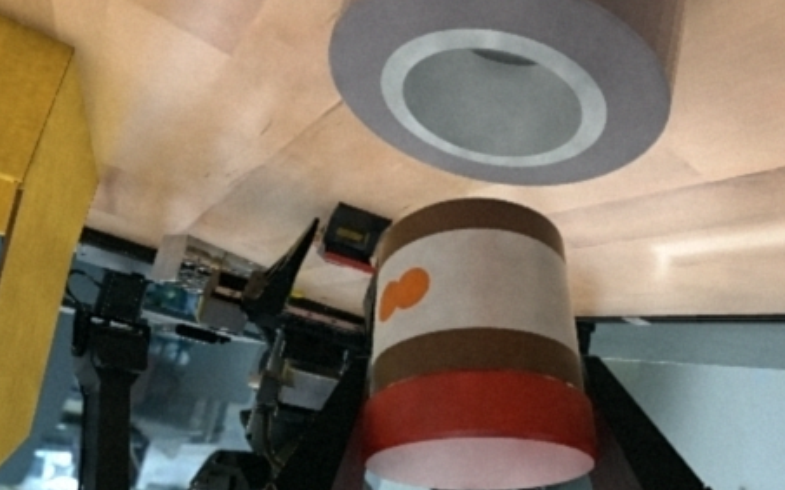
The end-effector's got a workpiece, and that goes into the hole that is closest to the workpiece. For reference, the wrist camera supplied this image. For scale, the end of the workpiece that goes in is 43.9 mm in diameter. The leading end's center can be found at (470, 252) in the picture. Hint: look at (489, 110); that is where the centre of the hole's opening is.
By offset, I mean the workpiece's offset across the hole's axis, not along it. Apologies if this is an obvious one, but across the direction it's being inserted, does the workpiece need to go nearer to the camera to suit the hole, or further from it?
further

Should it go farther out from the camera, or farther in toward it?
Farther out from the camera, 2 mm.

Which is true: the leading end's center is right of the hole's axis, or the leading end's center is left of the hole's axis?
right

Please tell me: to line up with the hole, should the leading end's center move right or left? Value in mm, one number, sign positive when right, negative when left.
-3

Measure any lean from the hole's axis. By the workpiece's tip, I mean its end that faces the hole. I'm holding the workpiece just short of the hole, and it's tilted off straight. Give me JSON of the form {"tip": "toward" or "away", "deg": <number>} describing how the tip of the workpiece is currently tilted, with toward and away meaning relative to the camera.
{"tip": "away", "deg": 19}

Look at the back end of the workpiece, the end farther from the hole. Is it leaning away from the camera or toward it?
Toward it

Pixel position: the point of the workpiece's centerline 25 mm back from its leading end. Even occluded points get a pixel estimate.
(473, 345)

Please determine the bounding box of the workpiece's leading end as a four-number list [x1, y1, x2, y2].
[382, 192, 560, 297]

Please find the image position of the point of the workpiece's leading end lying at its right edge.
(557, 257)

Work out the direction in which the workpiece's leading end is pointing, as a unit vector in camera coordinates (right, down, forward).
[0.02, -0.88, 0.48]

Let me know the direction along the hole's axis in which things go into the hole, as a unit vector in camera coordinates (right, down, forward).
[0.23, -0.96, 0.16]

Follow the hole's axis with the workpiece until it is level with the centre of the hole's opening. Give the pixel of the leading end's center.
(503, 108)
